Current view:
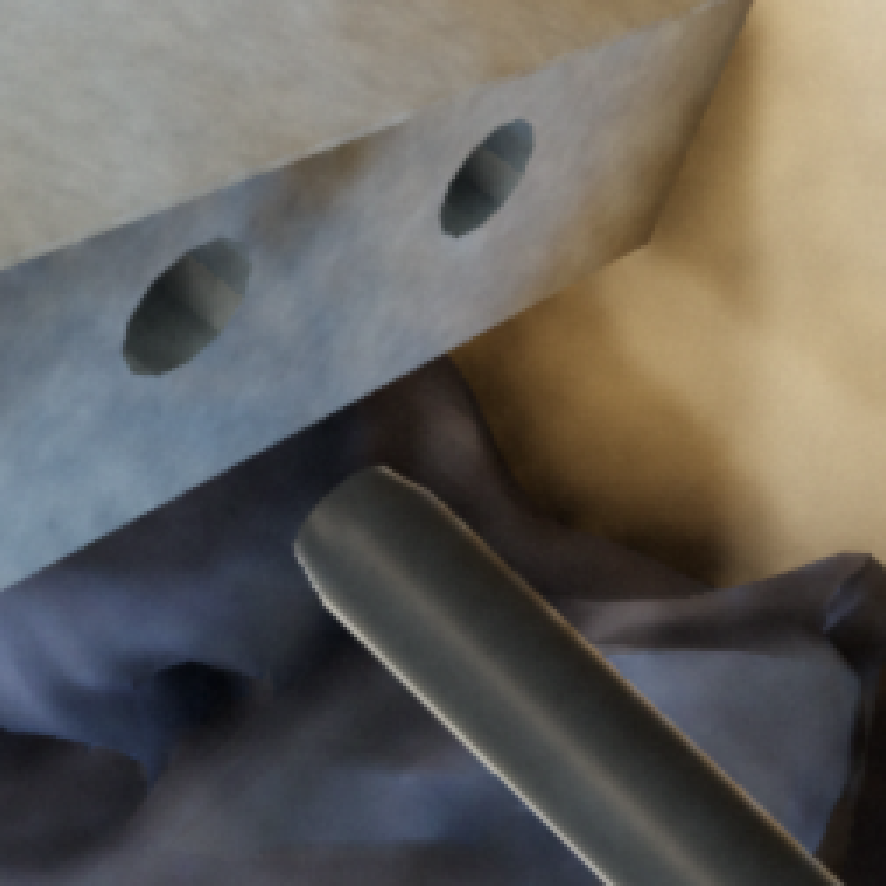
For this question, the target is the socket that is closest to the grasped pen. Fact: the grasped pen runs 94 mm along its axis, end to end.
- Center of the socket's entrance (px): (188, 308)
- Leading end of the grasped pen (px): (340, 512)
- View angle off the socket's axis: 61°
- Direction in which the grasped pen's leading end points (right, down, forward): [-0.72, -0.66, 0.22]
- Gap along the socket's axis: 19 mm
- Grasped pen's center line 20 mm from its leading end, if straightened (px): (545, 685)
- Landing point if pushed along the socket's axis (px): (159, 358)
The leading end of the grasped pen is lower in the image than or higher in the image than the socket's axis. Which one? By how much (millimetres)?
4 mm lower
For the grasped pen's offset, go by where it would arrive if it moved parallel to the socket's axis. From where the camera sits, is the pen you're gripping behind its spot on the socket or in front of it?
Behind
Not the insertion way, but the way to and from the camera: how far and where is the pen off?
2 mm too far from the camera
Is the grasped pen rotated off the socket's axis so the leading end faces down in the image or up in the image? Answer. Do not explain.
Up
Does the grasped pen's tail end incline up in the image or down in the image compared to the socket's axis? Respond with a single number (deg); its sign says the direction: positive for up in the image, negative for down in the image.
-4
